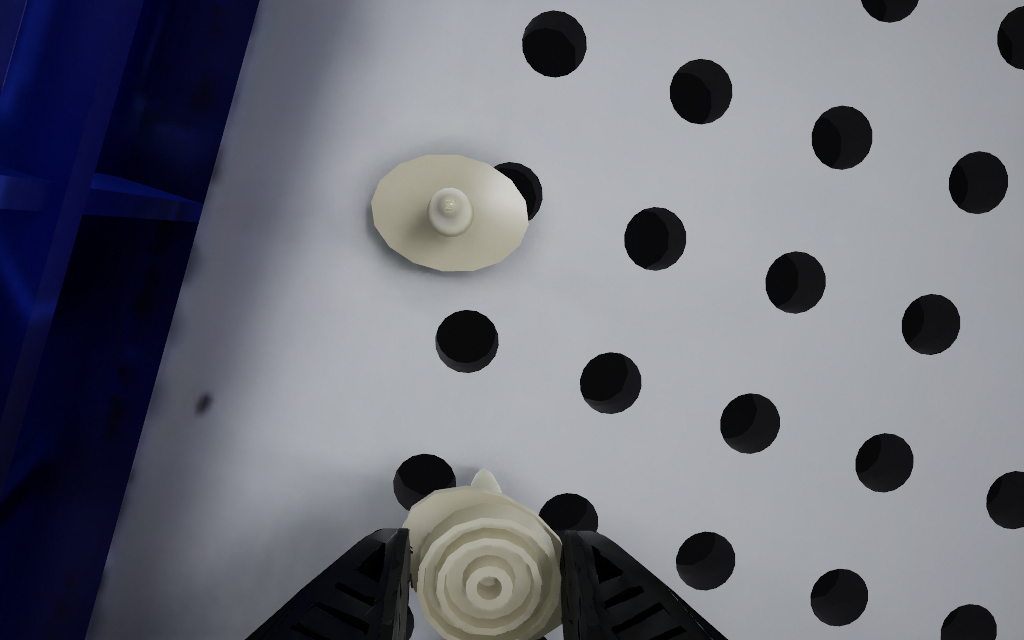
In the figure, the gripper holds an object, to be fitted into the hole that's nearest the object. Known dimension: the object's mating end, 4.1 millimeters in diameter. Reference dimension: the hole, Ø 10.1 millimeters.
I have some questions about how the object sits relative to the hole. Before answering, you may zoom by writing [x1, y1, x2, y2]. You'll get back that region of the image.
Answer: [400, 370, 670, 640]
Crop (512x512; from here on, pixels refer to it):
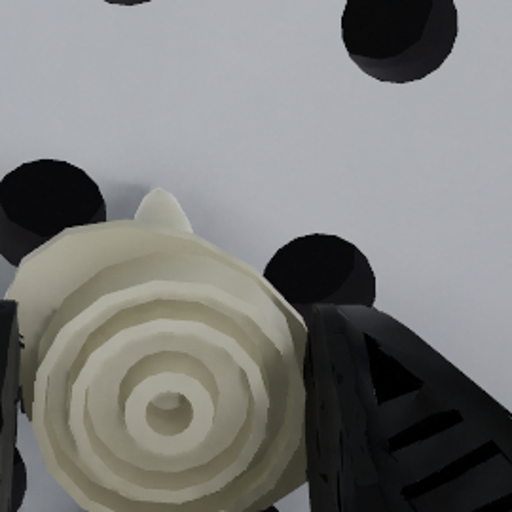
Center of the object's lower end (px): (158, 186)
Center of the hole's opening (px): (47, 217)
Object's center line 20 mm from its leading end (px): (163, 285)
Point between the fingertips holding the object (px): (164, 335)
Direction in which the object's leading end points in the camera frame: [-0.05, -0.19, 0.98]
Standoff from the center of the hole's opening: 2.4 mm
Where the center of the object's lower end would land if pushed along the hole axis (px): (157, 179)
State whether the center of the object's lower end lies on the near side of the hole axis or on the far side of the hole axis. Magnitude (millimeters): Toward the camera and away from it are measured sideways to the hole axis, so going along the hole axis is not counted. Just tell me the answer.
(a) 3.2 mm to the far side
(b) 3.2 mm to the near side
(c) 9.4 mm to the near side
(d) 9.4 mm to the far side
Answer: b
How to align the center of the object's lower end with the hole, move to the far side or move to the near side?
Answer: Far side
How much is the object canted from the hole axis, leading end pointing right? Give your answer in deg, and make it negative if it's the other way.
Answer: +1
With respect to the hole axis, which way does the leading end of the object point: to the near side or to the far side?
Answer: Near side
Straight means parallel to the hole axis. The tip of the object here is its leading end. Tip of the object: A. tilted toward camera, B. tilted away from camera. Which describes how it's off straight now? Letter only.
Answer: A
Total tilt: 5°
